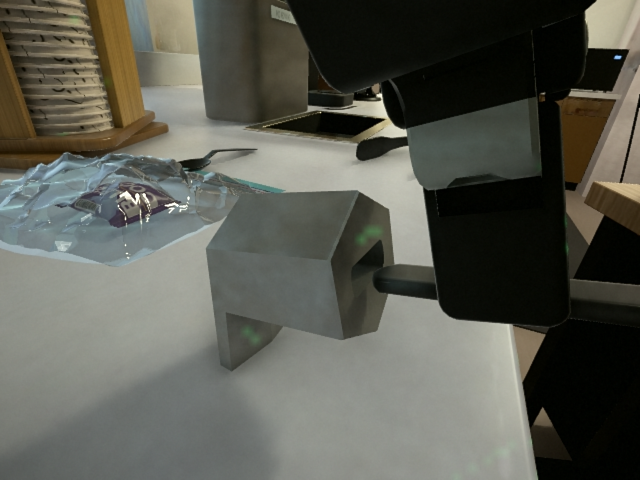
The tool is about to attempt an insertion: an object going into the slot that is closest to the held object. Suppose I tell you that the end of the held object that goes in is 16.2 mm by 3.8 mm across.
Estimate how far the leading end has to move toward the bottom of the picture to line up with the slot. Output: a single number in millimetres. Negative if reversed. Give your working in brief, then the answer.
Leading end at (374, 275), slot at (369, 266)
Gap along the axis ≈ 2.2 mm
Pushed straight in, it lands at (367, 274)
Its miss has a component of 7.9 px toward the bottom of the picture
Scale that way ≈ 3.72 px/mm
Offset = 7.9 / 3.72 = 2.1 mm
=> -2.1
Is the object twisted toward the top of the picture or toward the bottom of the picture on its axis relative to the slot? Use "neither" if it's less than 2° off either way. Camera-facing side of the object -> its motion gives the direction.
Up
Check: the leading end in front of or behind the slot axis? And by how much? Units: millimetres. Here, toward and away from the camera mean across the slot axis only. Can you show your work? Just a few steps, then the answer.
Leading end at (374, 275), slot at (369, 266)
Gap along the axis ≈ 2.2 mm
Pushed straight in, it lands at (367, 274)
Its miss has a component of 1.2 px toward the viewer
Scale that way ≈ 1.52 px/mm
Offset = 1.2 / 1.52 = 0.8 mm
=> In front, 0.8 mm
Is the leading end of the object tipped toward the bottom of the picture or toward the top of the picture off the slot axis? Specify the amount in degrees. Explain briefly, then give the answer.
Leading end at (374, 275)
30 mm back along its center line: (504, 289)
If it were straight, that would be at (504, 290)
The difference has a component of 0.7 px toward the top of the picture
At about 4.66 px/mm, that's 0.7 / 4.66 = 0.2 mm
Its rear end leans asin(0.2 / 30) = 0° that way
=> 0°
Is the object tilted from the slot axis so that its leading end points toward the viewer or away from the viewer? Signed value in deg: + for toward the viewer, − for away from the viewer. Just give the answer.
0
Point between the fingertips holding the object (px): (504, 296)
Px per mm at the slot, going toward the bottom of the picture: 3.7
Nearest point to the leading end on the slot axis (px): (376, 267)
